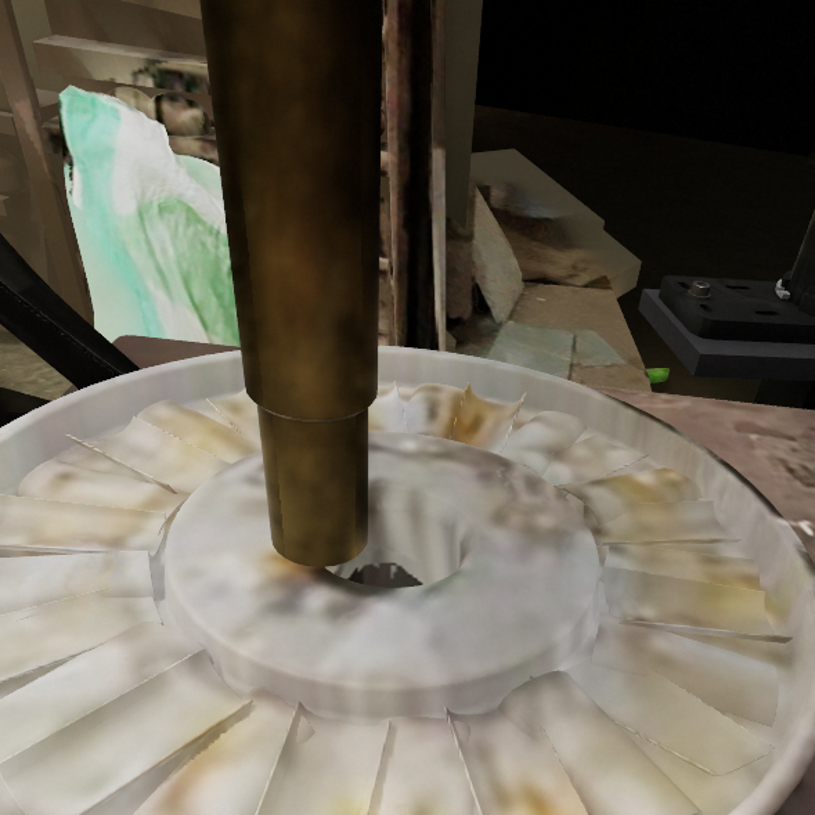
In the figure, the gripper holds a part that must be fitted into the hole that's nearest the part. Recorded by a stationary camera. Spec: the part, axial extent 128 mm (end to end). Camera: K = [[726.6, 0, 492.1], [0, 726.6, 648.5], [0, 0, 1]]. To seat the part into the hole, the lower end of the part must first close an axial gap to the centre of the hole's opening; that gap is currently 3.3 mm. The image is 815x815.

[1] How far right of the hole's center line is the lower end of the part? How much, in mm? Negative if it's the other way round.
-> -10.3
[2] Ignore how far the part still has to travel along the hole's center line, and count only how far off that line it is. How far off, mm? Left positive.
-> 10.3 mm
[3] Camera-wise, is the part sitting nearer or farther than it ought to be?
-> nearer
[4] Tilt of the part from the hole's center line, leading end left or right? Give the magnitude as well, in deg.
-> left, 1°
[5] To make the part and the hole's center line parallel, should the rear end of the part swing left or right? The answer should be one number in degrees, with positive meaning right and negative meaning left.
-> -1
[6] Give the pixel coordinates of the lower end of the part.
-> (320, 539)
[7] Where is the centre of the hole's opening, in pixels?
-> (391, 532)
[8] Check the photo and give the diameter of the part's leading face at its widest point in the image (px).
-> 97 px
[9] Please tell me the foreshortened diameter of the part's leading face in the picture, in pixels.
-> 56 px
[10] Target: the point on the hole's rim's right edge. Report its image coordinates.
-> (473, 533)
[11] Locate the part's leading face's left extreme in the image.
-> (271, 538)
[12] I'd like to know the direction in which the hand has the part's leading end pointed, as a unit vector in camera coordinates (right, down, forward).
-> [-0.12, 0.72, 0.69]
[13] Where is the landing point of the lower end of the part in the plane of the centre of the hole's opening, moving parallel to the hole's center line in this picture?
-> (321, 558)
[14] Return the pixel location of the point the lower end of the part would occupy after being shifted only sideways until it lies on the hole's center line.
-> (392, 514)
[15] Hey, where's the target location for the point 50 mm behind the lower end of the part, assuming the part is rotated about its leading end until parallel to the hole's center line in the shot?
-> (291, 97)
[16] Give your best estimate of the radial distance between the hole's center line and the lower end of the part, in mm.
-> 12.1 mm
